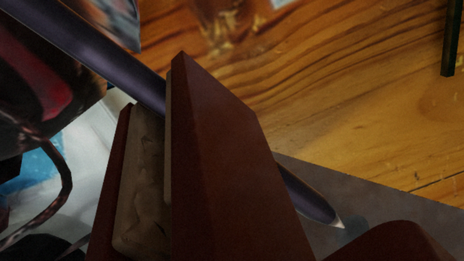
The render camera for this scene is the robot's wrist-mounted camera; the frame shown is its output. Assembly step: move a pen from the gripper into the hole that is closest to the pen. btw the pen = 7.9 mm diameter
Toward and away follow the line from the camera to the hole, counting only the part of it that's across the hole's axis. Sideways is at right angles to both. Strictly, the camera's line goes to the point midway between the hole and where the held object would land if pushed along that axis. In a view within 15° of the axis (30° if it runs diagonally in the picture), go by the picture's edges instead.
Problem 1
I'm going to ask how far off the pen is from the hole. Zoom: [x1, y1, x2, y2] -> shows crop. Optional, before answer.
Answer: [270, 131, 400, 261]
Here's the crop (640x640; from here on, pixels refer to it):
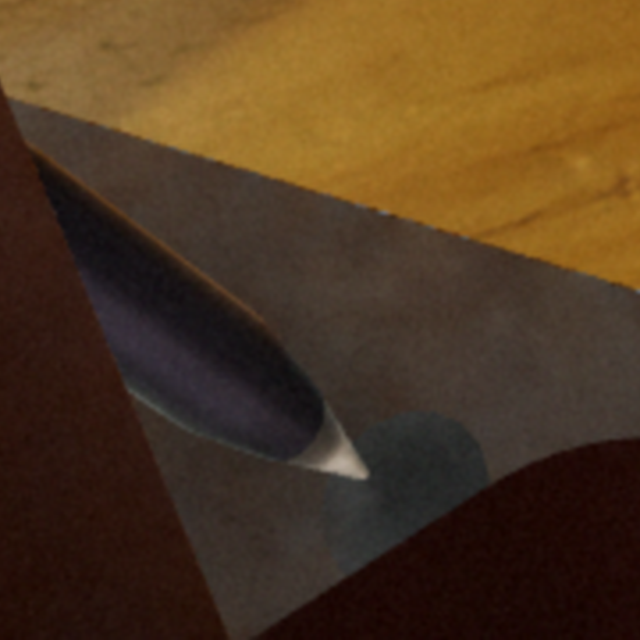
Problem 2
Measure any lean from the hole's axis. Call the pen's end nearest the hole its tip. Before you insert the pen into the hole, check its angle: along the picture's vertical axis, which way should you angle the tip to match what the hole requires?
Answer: Down
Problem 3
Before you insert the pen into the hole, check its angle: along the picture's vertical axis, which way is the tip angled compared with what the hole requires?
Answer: Up
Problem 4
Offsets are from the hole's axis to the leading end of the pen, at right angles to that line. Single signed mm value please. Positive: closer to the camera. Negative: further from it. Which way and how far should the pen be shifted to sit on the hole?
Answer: -2
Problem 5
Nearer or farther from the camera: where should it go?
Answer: farther
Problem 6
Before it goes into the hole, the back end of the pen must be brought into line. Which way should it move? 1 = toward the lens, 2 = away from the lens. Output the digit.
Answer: 2
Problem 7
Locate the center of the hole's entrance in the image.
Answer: [402, 497]
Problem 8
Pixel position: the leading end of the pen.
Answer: [362, 473]
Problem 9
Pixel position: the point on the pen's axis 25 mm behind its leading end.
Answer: [130, 307]
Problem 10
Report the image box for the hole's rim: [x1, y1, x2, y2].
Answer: [321, 411, 487, 587]
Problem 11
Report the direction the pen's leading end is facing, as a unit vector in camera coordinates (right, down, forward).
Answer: [0.68, 0.50, 0.54]
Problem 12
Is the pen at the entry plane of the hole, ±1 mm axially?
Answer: no
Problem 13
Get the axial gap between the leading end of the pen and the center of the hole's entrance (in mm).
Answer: 6 mm
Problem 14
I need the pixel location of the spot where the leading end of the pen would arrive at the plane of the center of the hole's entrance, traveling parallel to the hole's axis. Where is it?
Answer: [416, 516]
